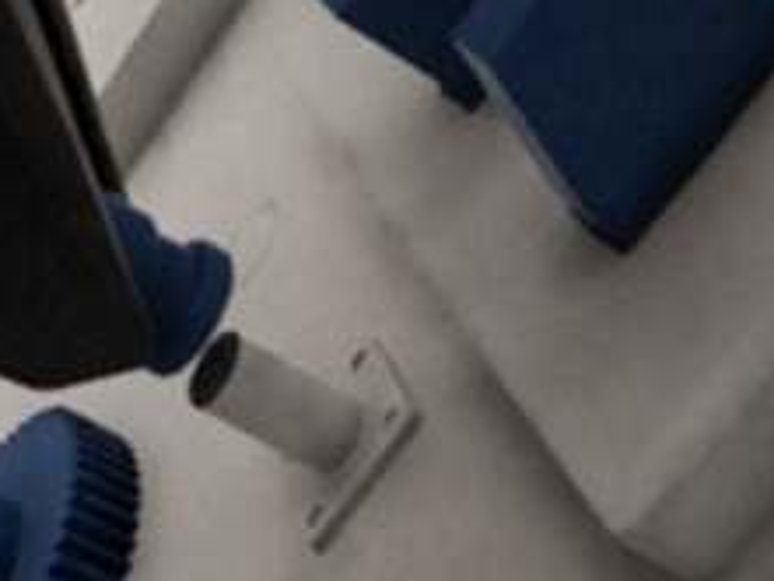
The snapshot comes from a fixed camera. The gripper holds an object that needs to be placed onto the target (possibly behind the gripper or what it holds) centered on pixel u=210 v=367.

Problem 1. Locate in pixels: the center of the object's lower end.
(194,315)
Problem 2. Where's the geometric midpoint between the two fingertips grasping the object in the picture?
(92,336)
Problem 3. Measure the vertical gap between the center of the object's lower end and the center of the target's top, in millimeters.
3.2
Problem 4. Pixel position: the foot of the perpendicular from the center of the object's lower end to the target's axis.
(183,352)
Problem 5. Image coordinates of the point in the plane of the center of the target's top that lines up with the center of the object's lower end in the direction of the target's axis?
(221,330)
